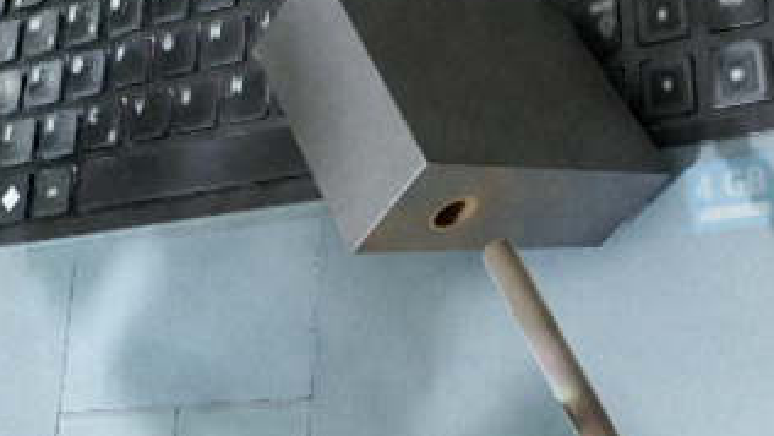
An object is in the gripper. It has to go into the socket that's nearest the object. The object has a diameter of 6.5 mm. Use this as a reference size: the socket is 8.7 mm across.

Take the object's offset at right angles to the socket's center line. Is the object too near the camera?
Yes

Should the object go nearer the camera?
No

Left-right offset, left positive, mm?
-4.1 mm

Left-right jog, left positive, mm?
4.1 mm

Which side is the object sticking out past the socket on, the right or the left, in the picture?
right
